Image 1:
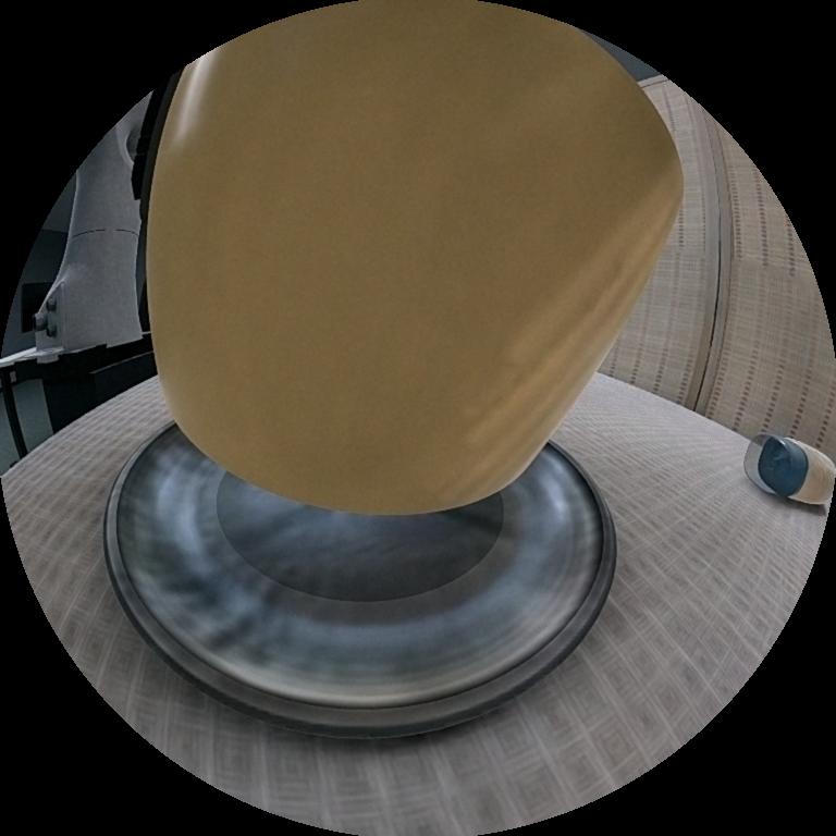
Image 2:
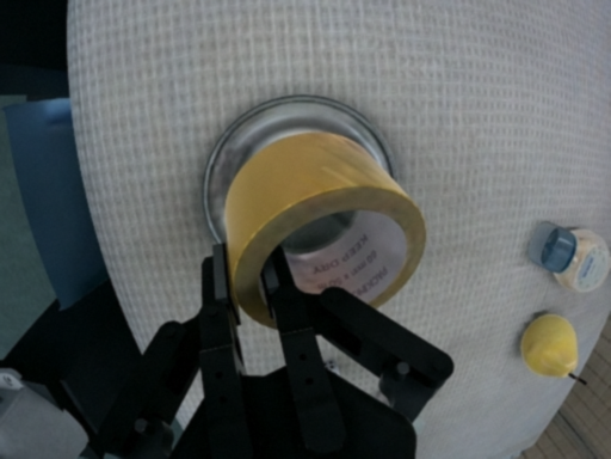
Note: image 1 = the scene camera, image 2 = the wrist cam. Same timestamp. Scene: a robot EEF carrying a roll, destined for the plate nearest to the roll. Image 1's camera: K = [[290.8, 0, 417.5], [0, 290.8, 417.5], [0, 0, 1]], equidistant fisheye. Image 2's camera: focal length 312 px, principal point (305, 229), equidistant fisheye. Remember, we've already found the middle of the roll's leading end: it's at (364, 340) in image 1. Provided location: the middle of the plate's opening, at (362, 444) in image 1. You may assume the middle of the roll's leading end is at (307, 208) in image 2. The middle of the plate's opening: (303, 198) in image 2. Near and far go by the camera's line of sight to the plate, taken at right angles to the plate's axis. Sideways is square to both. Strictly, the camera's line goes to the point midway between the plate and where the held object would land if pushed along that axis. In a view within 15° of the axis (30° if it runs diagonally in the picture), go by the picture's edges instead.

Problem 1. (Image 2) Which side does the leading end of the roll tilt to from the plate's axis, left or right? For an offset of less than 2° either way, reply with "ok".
ok

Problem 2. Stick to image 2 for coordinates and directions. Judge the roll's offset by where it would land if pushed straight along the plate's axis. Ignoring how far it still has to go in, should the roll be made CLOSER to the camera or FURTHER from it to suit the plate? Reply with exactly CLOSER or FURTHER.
FURTHER

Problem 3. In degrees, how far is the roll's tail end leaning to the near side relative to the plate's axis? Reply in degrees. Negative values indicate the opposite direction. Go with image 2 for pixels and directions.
-21

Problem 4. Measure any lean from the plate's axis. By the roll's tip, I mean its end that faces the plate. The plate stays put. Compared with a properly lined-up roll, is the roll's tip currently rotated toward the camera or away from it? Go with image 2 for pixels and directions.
The tip is rotated 21° toward the camera.
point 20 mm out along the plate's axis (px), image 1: (366, 374)
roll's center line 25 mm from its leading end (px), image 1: (392, 245)
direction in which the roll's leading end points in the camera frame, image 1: [-0.31, 0.74, 0.59]
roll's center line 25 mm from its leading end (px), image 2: (319, 235)
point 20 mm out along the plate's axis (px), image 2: (307, 206)
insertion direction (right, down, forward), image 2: [-0.12, -0.34, 0.93]
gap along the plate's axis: 2.85 cm
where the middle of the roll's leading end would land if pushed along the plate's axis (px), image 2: (302, 197)
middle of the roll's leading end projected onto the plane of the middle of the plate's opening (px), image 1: (358, 442)

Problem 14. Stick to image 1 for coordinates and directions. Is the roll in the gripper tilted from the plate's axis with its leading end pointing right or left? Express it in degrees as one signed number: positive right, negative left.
-9

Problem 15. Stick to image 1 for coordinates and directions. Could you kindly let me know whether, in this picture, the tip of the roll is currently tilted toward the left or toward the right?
The tip is tilted toward the left.
